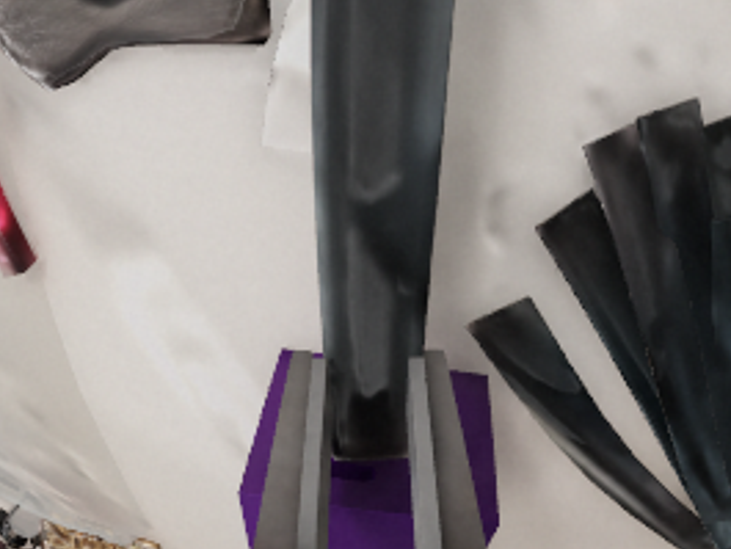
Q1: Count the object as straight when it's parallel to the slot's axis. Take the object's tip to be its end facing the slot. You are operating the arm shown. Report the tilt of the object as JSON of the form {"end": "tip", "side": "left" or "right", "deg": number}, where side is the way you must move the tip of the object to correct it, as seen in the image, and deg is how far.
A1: {"end": "tip", "side": "left", "deg": 4.8}
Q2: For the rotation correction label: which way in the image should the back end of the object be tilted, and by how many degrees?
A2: Right, 4.8°
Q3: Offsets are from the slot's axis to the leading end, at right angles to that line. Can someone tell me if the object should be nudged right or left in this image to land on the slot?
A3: It should be nudged left.
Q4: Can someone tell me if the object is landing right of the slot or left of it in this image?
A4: It's landing right of it.
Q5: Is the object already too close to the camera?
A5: No
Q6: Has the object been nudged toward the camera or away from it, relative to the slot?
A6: Away from it
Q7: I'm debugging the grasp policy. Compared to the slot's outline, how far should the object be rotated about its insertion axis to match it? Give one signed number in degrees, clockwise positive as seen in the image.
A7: 7.2°
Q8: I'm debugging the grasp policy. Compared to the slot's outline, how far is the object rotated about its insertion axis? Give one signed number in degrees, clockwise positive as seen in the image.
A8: -7.2°
